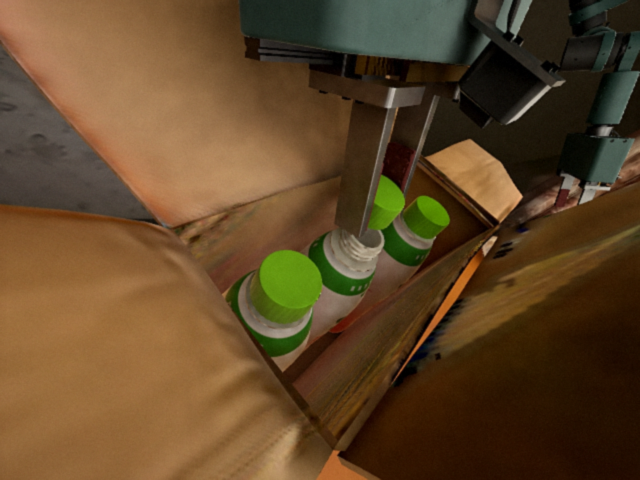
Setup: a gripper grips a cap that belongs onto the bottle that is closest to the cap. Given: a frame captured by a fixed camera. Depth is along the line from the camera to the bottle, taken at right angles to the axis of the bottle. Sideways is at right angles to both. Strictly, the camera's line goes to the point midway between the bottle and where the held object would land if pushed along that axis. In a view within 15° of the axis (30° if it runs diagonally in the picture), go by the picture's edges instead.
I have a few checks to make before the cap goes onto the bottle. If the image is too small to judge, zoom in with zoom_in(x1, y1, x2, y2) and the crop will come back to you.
zoom_in(310, 180, 420, 290)
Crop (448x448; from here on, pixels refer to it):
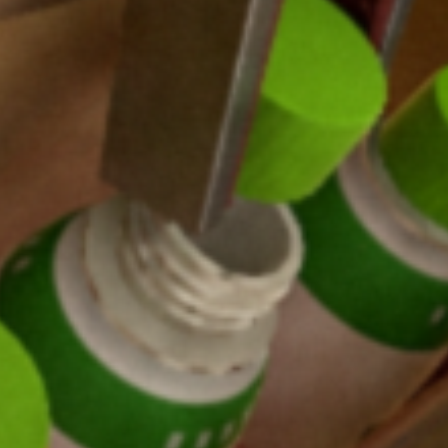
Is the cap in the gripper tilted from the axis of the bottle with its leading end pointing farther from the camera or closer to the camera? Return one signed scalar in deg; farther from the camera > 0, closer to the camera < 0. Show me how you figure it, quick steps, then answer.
If it were straight, the cap would be seen about 55° from end-on
It's seen about 55° from end-on
Its tail end leans 55 - 55 = 0°
So: 0
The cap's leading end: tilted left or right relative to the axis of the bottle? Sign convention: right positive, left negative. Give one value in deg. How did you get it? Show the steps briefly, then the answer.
Leading end at (234, 118)
10 mm back along its center line: (270, 71)
If it were straight, that would be at (270, 71)
The difference has a component of 0.1 px right
At about 7.13 px/mm, that's 0.1 / 7.13 = 0.0 mm
Its tail end leans asin(0.0 / 10) = 0° that way
So: 0
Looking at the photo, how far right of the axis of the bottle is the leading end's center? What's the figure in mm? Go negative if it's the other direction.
-9.1
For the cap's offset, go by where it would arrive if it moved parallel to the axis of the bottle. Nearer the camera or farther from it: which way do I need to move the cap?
Nearer the camera.
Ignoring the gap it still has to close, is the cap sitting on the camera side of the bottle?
No
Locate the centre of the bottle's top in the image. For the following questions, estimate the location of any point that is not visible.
(231, 218)
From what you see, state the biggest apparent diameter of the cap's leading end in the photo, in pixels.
215 px
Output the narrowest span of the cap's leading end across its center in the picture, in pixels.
125 px
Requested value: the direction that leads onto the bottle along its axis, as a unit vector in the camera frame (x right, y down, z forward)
[-0.39, 0.57, 0.72]
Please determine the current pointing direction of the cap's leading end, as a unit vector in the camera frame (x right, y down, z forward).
[-0.39, 0.58, 0.72]
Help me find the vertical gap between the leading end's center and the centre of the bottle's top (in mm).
9.9 mm
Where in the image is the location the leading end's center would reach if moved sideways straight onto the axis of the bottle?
(266, 177)
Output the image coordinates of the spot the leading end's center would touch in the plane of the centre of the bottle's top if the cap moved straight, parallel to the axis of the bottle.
(201, 160)
